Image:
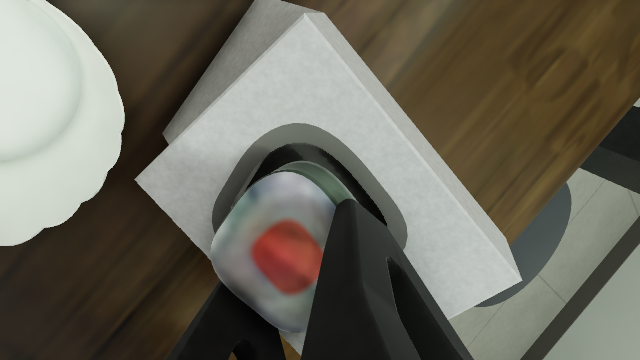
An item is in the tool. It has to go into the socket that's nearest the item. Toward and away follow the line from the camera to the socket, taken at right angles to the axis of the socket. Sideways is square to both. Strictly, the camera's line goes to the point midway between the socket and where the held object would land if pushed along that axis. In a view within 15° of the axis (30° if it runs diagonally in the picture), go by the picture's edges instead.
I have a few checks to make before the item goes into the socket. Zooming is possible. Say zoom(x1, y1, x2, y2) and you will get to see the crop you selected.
zoom(190, 70, 480, 360)
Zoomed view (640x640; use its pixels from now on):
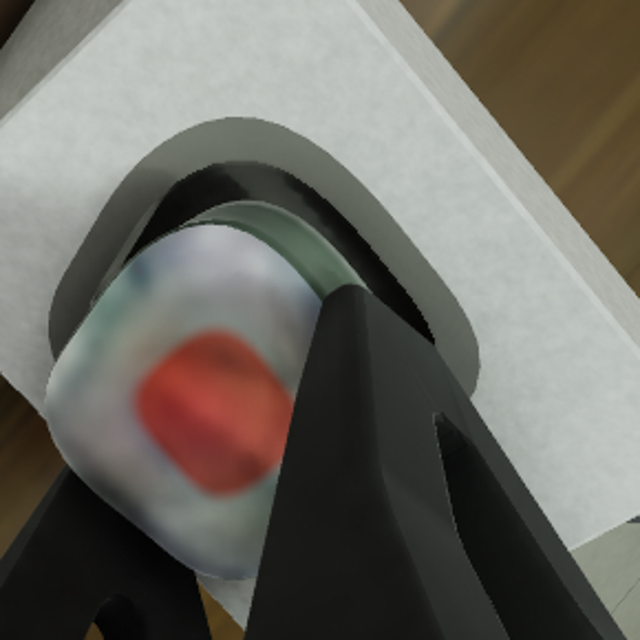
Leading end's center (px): x=257, y=368
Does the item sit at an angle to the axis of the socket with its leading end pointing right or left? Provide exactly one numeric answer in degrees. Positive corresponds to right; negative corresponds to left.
7
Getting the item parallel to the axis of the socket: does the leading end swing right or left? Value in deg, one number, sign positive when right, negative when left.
-7
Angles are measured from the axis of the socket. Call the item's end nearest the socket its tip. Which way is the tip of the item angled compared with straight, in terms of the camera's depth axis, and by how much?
Away from the camera, 5°
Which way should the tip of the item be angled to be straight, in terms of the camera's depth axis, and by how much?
Toward the camera, 5°
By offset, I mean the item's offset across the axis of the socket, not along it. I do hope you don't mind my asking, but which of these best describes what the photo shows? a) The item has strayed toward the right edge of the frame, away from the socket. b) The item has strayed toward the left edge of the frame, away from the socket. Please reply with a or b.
a
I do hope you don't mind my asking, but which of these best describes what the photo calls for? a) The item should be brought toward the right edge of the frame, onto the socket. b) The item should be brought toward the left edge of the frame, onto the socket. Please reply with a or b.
b
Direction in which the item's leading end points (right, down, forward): [0.27, -0.21, 0.94]
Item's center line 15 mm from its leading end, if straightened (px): x=222, y=440
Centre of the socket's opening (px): x=253, y=336
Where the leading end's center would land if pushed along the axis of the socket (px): x=268, y=345
